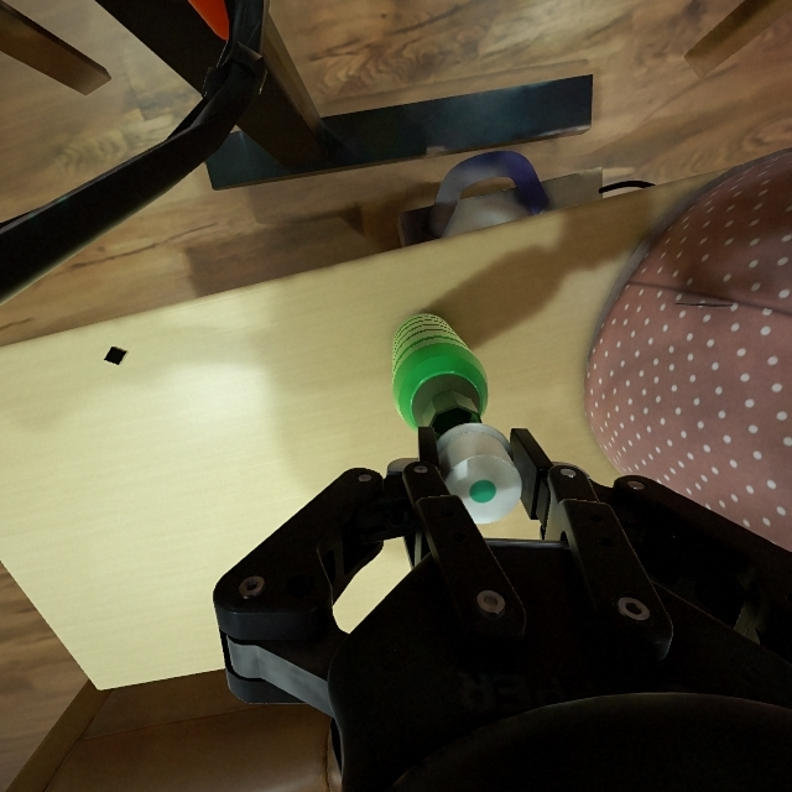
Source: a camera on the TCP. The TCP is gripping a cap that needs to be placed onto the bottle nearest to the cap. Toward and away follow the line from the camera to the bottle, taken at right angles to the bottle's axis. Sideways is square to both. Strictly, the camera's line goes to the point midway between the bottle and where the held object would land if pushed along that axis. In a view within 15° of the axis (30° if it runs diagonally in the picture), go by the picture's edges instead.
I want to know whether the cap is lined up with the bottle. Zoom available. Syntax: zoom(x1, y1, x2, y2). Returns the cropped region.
zoom(410, 410, 550, 550)
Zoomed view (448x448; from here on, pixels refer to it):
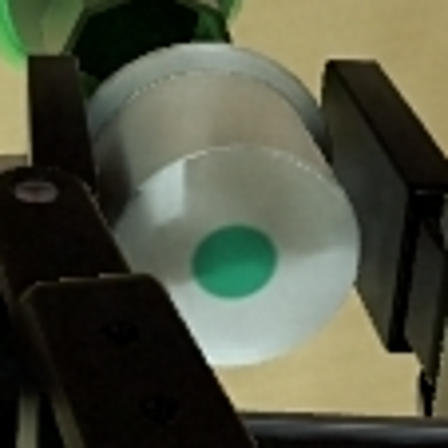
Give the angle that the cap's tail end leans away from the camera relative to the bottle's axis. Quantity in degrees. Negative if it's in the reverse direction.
-1
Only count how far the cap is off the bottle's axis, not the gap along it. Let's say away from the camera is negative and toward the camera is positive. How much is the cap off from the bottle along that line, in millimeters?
-4 mm
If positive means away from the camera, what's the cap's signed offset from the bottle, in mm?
+4 mm
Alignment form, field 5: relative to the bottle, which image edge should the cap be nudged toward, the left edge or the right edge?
Left edge
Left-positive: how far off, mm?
-2 mm
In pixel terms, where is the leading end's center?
(195, 163)
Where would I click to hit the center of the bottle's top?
(146, 74)
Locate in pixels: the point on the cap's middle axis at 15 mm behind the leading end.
(219, 223)
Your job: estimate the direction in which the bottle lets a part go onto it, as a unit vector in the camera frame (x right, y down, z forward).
[-0.01, -0.34, 0.94]
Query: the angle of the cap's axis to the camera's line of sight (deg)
31 degrees
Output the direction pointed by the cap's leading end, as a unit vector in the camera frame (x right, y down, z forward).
[-0.01, -0.33, 0.94]
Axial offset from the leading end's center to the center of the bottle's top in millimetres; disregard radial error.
22 mm
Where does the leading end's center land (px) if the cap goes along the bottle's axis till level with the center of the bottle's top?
(166, 89)
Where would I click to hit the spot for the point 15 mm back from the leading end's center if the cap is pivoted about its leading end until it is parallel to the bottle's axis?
(220, 224)
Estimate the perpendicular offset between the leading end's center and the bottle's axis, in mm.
4 mm
